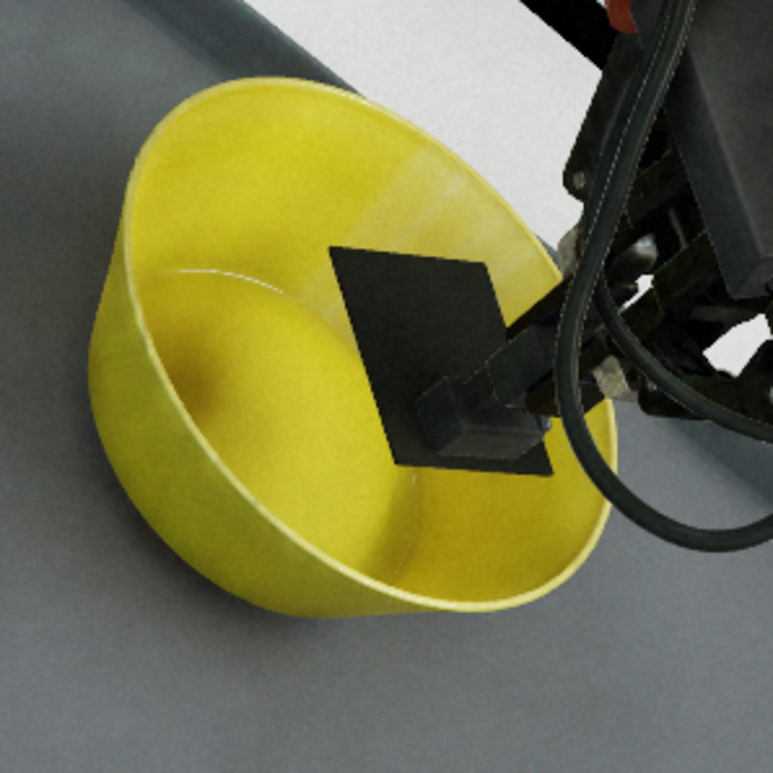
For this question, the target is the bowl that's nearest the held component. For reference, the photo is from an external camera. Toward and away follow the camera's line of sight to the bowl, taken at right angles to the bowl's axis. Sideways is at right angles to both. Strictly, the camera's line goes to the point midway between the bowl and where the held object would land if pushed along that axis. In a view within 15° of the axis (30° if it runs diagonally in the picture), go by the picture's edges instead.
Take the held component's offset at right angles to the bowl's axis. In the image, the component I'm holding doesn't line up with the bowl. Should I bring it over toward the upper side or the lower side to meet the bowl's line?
upper

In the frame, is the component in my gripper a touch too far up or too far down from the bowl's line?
down

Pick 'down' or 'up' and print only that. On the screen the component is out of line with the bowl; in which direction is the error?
down

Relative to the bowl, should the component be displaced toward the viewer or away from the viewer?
Toward the viewer
